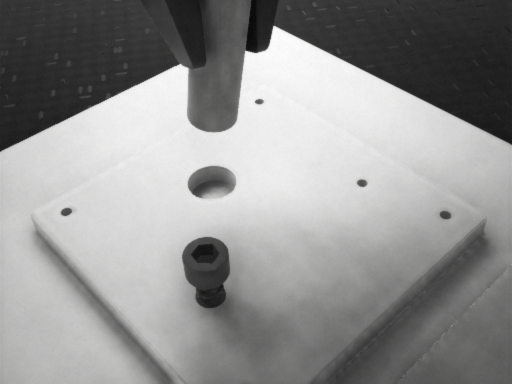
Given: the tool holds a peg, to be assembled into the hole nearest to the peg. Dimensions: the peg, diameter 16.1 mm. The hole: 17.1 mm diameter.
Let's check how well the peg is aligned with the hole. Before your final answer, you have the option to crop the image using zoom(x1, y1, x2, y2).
zoom(80, 0, 360, 280)
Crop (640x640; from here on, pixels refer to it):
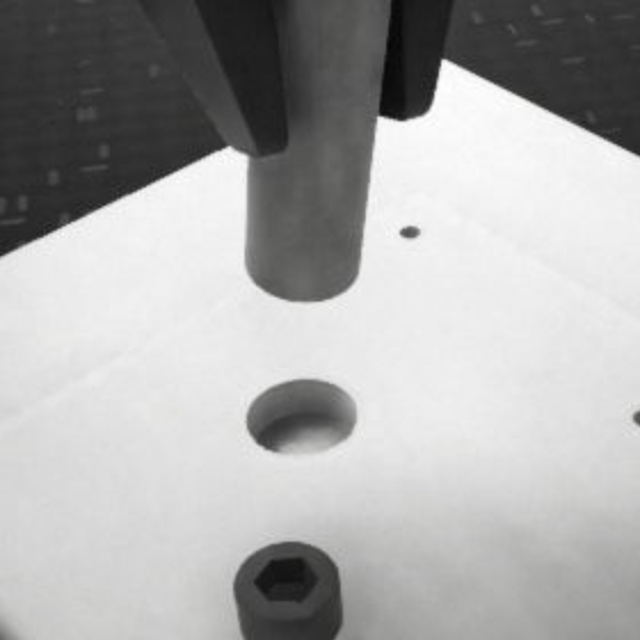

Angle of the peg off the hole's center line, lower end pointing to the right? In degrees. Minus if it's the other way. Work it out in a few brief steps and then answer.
Lower end at (302, 264)
30 mm back along its center line: (315, 85)
If it were straight, that would be at (283, 70)
The difference has a component of 30.2 px to the right
At about 8.08 px/mm, that's 30.2 / 8.08 = 3.7 mm
Its rear end leans asin(3.7 / 30) = 7° that way, so its lower end points to the left
So: -7

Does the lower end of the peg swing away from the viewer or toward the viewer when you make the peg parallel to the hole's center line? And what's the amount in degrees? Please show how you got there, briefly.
If it were straight, the peg would be seen about 53° from end-on
It's seen about 47° from end-on
Its rear end leans 53 - 47 = 6° toward the viewer, so its lower end points away from the viewer
So: 6° toward

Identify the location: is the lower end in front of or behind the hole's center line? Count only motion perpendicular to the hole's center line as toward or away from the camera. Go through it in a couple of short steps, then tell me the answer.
Lower end at (302, 264), hole at (301, 415)
Gap along the axis ≈ 30.0 mm
Pushed straight in, it lands at (317, 420)
Its miss has a component of 5.9 px toward the viewer
Scale that way ≈ 4.39 px/mm
Offset = 5.9 / 4.39 = 1.3 mm
So: in front

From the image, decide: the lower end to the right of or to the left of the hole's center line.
right
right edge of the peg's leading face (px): (359, 264)
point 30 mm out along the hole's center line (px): (285, 260)
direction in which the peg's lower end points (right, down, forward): [-0.11, 0.64, 0.76]
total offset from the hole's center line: 2.7 mm
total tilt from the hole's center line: 10°
